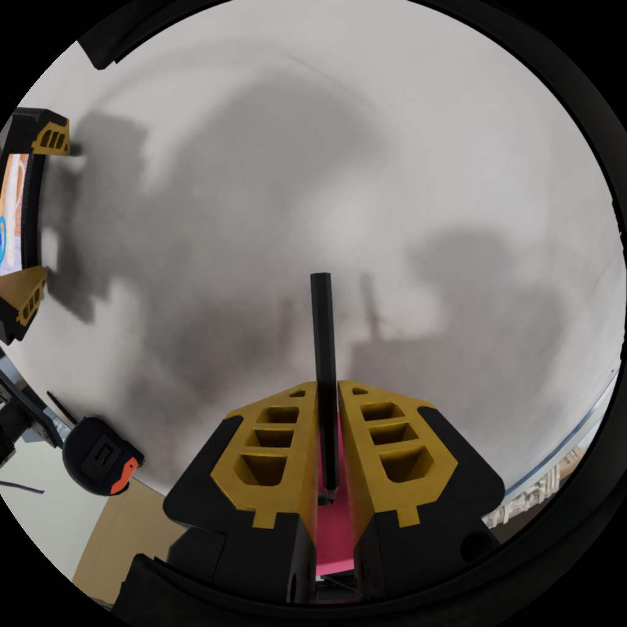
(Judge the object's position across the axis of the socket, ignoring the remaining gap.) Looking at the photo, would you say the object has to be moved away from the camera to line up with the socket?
Yes
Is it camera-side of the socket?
Yes.
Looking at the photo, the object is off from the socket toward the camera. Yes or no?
Yes
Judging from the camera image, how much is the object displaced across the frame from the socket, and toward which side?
5 mm toward the right
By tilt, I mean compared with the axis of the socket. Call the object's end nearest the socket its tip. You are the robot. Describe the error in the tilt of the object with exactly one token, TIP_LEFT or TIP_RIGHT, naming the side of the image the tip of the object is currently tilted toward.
TIP_RIGHT
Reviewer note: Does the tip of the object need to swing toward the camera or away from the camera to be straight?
The tip needs to swing 18.2° away from the camera.
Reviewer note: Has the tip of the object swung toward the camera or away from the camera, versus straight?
The tip has swung 18.2° toward the camera.
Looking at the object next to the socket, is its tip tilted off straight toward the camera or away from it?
Its tip is tilted off toward the camera.
